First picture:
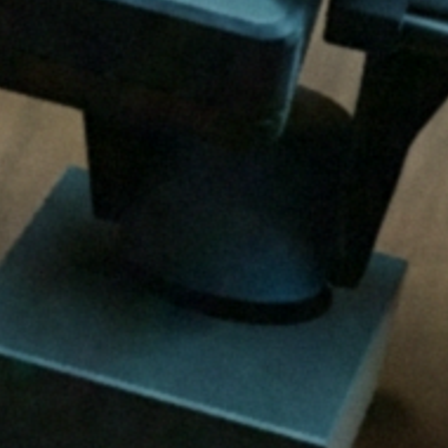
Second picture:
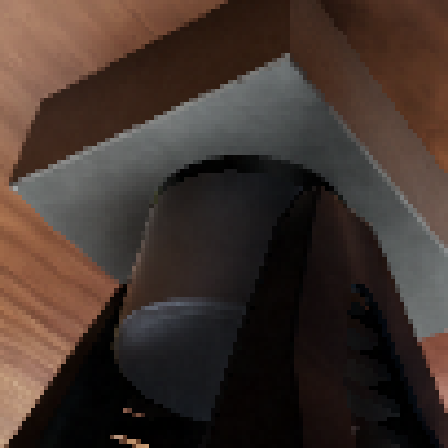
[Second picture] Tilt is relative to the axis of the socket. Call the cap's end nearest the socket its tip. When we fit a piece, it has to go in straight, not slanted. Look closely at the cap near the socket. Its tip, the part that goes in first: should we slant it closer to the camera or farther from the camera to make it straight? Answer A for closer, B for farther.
A
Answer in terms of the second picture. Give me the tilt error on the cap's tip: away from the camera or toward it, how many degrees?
Away from the camera, 4°
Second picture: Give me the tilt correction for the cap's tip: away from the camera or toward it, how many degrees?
Toward the camera, 4°
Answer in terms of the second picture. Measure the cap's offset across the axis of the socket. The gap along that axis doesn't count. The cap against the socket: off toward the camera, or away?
away
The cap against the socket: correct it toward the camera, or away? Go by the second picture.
toward the camera
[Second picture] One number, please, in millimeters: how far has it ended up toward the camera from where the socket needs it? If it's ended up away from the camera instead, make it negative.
-2.0 mm
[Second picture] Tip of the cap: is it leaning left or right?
Right.
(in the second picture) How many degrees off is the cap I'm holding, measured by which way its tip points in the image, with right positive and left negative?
4°
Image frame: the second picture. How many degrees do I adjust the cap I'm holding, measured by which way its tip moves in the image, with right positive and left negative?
-4°
